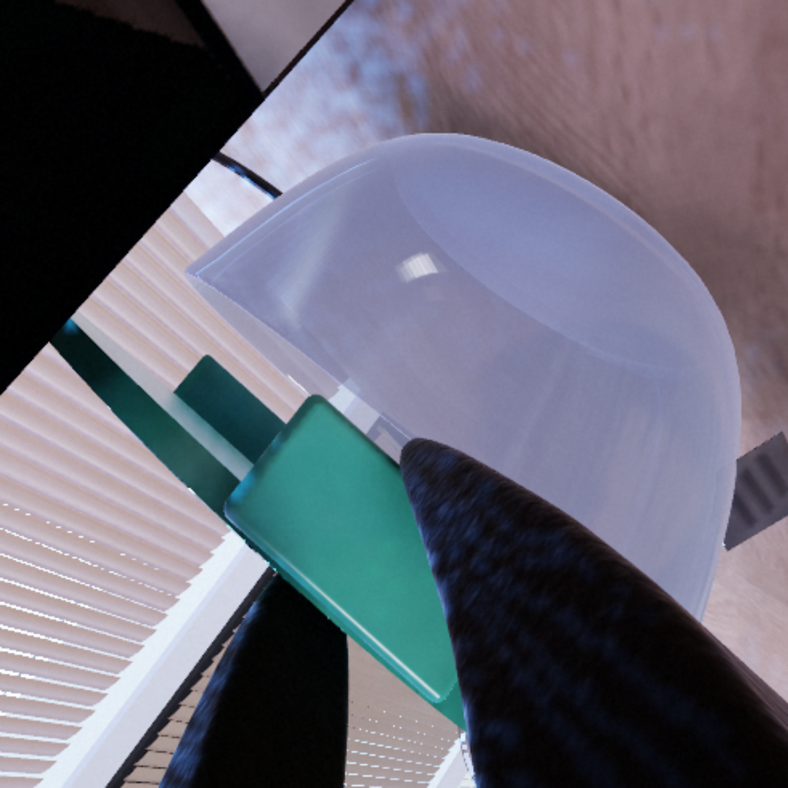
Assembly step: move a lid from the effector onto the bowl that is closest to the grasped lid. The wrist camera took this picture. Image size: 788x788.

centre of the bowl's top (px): [389, 451]
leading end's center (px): [302, 419]
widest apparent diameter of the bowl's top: 650 px
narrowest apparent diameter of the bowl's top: 35 px
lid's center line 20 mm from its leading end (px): [252, 483]
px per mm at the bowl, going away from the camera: 0.3
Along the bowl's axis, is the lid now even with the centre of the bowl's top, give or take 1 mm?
no
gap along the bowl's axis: 8.1 mm
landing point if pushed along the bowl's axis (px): [322, 394]
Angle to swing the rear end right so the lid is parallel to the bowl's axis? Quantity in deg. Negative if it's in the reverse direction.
0
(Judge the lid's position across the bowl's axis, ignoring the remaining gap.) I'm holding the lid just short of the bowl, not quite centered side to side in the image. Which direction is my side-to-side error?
Leftward.
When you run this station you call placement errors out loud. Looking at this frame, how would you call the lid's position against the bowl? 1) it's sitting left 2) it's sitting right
1
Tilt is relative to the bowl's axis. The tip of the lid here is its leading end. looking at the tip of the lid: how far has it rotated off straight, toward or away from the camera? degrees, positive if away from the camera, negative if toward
+3°
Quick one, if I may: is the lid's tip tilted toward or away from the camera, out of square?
Away
